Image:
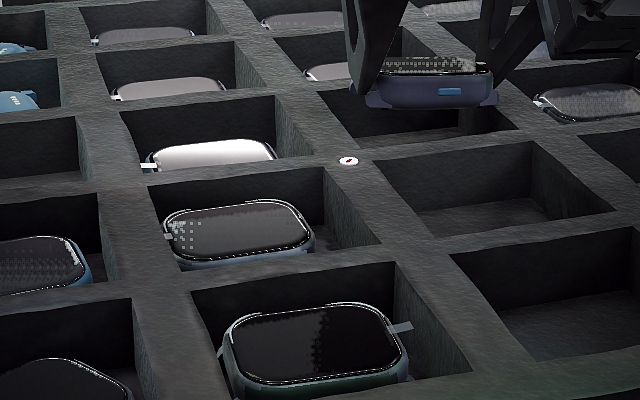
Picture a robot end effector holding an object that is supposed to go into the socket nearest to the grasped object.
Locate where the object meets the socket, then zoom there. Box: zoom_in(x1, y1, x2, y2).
zoom_in(290, 0, 640, 350)
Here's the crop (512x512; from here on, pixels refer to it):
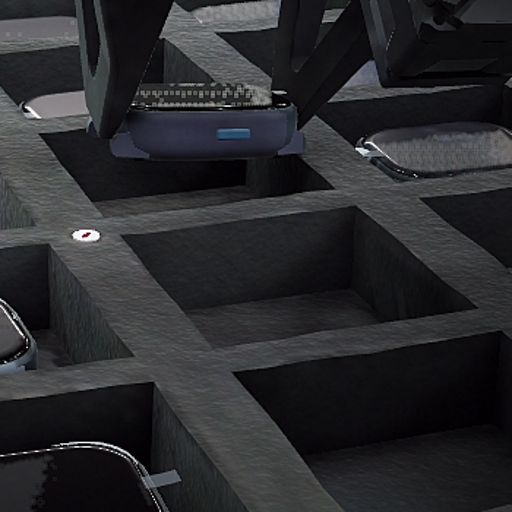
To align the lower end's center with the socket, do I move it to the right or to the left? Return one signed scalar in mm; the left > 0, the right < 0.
3.1
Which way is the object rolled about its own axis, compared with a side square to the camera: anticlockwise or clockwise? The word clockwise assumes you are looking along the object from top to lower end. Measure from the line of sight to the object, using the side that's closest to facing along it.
Anticlockwise
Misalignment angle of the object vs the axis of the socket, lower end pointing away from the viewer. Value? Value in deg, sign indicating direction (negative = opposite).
-10
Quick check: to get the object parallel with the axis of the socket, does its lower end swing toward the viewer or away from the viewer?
Away
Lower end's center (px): (193, 151)
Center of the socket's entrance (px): (181, 161)
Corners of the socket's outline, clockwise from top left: (35, 133), (249, 111), (339, 192), (102, 219)
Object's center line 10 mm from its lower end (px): (195, 111)
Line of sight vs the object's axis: 79 degrees
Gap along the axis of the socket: 2.7 mm
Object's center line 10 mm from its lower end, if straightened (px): (194, 113)
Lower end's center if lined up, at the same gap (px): (181, 151)
